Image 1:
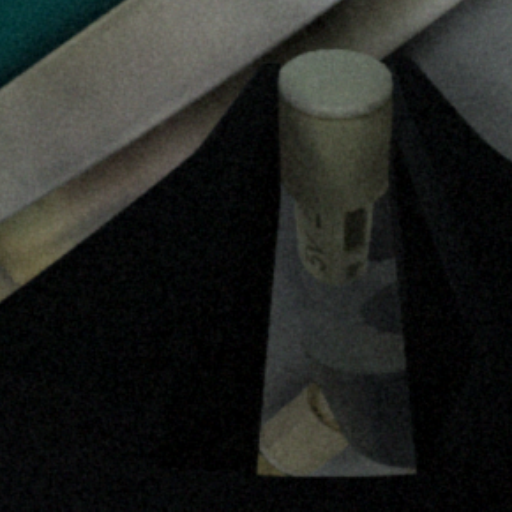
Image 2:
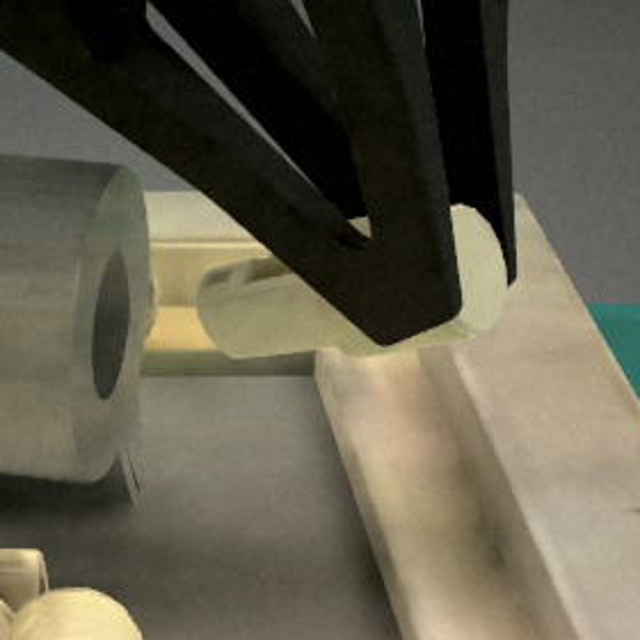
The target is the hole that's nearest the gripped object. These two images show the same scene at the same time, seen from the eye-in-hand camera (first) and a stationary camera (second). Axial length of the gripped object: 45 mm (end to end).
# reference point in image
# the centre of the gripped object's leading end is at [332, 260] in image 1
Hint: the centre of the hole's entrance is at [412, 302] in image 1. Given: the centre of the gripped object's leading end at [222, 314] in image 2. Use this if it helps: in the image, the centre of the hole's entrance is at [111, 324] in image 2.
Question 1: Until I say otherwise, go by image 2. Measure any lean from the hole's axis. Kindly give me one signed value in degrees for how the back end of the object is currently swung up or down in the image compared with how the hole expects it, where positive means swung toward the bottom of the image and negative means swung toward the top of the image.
-13°
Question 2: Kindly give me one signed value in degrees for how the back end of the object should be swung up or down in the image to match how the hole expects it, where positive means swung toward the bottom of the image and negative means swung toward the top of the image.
+13°
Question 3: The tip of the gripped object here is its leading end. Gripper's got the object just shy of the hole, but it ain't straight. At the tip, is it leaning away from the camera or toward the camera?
Away
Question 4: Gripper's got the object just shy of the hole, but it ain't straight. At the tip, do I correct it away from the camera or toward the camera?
Toward
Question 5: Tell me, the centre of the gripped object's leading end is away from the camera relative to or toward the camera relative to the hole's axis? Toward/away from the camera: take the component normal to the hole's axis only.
away
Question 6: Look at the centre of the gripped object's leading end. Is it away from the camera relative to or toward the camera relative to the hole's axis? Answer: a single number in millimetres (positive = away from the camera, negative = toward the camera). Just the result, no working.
11.6
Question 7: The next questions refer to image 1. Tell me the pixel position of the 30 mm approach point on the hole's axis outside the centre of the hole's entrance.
[367, 176]
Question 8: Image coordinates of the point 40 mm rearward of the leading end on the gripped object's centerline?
[334, 98]
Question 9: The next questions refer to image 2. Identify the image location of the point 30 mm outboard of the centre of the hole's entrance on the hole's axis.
[311, 345]
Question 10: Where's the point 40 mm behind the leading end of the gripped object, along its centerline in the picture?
[447, 273]
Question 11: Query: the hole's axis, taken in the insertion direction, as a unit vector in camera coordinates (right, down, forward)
[-0.97, -0.10, 0.20]
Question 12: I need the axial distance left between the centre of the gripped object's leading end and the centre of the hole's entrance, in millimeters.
14.0 mm
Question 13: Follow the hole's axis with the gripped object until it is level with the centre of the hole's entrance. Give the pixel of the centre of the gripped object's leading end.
[131, 304]
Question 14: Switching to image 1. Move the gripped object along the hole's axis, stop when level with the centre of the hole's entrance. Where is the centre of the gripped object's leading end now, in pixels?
[354, 315]
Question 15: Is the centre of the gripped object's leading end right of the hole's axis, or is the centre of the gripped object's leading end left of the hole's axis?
left
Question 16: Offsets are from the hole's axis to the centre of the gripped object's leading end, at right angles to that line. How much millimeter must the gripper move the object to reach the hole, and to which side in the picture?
11.8 mm to the right
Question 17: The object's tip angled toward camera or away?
away
